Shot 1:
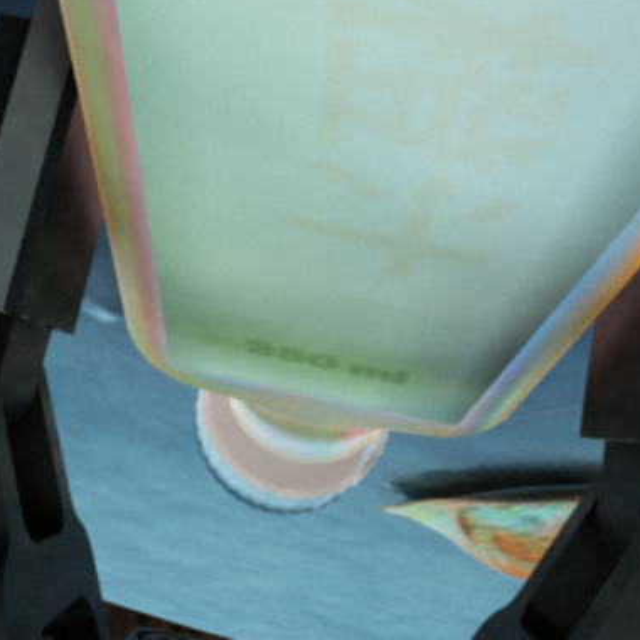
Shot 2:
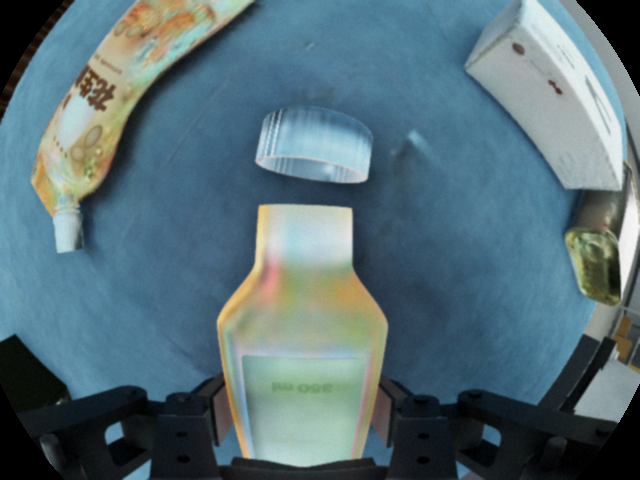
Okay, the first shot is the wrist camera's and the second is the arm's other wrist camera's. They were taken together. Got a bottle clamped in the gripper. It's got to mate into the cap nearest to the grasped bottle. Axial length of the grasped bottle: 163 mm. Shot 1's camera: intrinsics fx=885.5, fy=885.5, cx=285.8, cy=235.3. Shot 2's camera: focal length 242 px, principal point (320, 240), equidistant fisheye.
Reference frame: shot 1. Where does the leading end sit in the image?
(311, 379)
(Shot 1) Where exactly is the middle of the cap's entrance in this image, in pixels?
(297, 400)
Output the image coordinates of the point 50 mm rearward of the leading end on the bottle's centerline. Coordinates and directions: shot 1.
(342, 256)
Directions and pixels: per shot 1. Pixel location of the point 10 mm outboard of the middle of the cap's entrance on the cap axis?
(307, 384)
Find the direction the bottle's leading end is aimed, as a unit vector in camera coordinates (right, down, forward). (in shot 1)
[-0.07, 0.50, 0.86]
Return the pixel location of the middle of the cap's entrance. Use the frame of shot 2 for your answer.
(311, 171)
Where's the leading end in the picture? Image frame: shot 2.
(305, 207)
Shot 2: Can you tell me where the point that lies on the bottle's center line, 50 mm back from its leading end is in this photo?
(302, 336)
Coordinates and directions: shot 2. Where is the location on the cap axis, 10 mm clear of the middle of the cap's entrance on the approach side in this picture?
(306, 198)
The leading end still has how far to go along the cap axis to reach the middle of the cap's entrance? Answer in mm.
13.2 mm
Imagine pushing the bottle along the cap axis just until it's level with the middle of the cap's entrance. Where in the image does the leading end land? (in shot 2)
(311, 171)
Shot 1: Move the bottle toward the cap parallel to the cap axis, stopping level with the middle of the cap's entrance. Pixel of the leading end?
(297, 400)
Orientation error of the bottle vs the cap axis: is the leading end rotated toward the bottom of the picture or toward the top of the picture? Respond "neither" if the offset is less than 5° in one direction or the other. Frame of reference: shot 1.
neither
